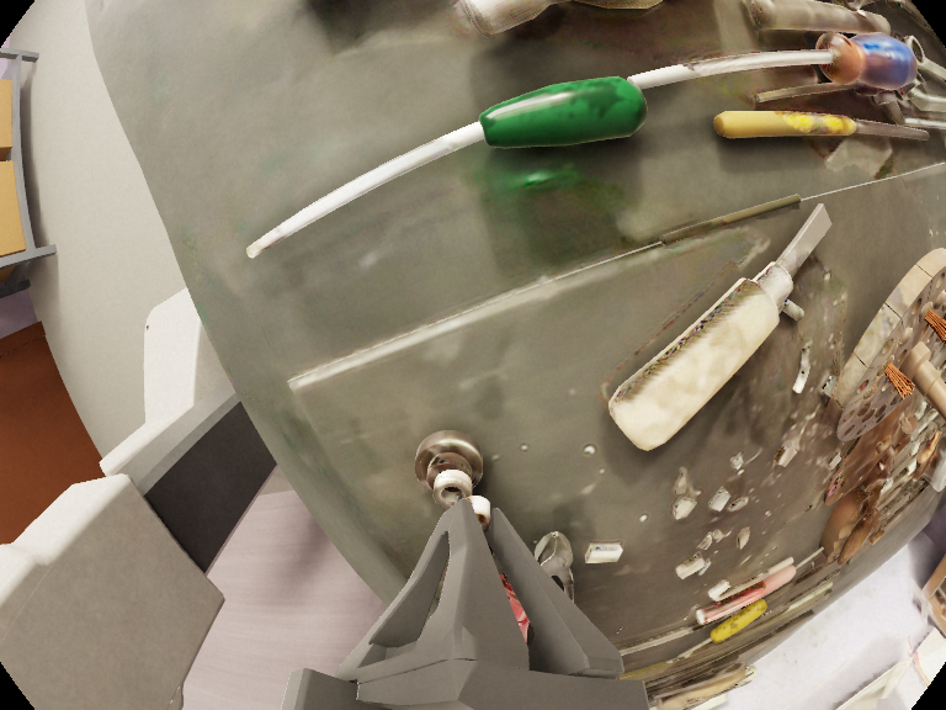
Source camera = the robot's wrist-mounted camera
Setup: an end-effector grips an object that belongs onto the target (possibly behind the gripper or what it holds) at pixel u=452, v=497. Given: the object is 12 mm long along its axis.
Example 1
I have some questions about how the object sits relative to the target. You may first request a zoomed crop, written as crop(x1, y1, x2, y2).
crop(370, 400, 540, 570)
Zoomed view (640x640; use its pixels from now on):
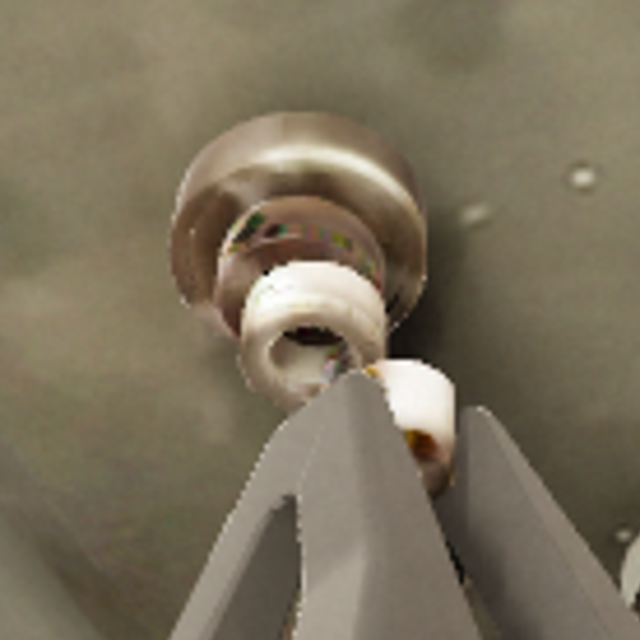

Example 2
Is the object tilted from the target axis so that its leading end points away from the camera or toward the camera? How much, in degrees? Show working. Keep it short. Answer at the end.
If it were straight, the object would be seen about 42° from end-on
It's seen about 52° from end-on
Its tail end leans 52 - 42 = 10° away from the camera, so its leading end points toward the camera
=> Toward, 10°

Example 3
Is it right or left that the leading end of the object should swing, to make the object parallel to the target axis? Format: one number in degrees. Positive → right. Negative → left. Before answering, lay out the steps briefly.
Leading end at (400, 388)
10 mm back along its center line: (395, 466)
If it were straight, that would be at (400, 455)
The difference has a component of 4.4 px left
At about 10.05 px/mm, that's 4.4 / 10.05 = 0.4 mm
Its tail end leans asin(0.4 / 10) = 2° that way, so its leading end points right
=> -2

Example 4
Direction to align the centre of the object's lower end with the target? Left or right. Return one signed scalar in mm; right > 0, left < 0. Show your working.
Leading end at (400, 388), target at (311, 366)
Gap along the axis ≈ 3.7 mm
Pushed straight on, it lands at (400, 365)
Its miss has a component of 89.5 px right
Scale that way ≈ 9.38 px/mm
Offset = 89.5 / 9.38 = 9.5 mm
=> -9.5

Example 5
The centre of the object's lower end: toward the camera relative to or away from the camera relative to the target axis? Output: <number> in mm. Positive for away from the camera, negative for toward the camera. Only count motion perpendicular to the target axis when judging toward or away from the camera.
-0.7

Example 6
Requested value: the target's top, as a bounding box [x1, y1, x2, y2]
[238, 309, 385, 420]

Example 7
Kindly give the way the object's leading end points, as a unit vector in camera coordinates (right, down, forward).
[0.06, -0.50, 0.86]
